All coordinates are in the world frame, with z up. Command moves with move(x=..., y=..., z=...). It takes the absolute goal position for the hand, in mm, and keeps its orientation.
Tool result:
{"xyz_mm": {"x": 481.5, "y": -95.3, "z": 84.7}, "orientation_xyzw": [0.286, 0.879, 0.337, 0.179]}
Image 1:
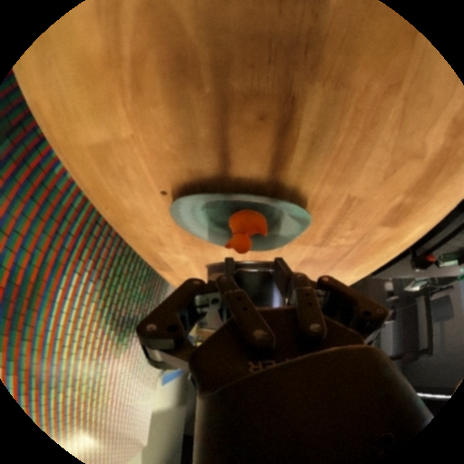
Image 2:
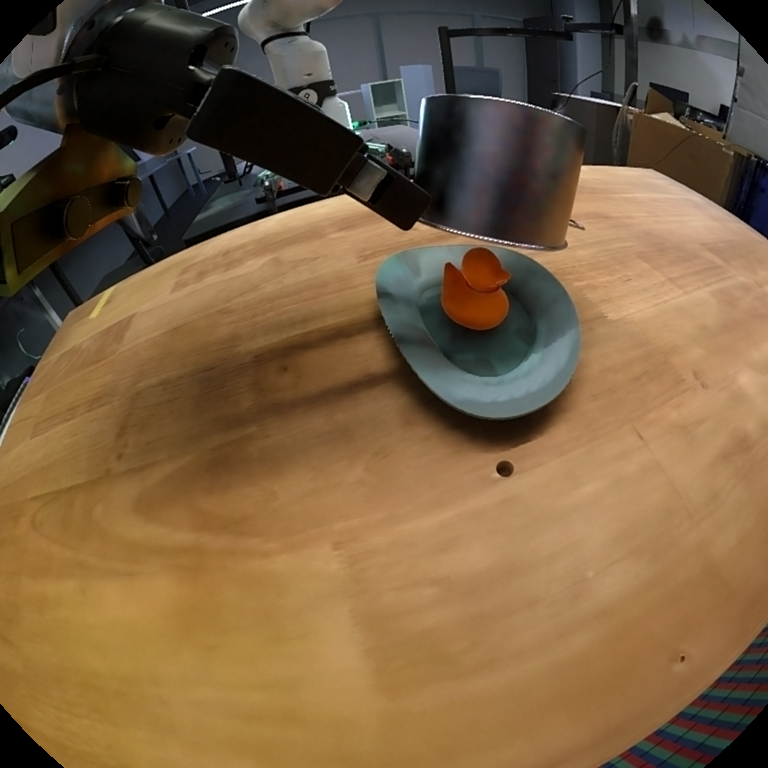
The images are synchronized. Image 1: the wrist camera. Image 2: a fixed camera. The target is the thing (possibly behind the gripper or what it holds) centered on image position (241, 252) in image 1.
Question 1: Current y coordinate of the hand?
-95.3 mm
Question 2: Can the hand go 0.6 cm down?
move(x=481.5, y=-95.3, z=78.7)
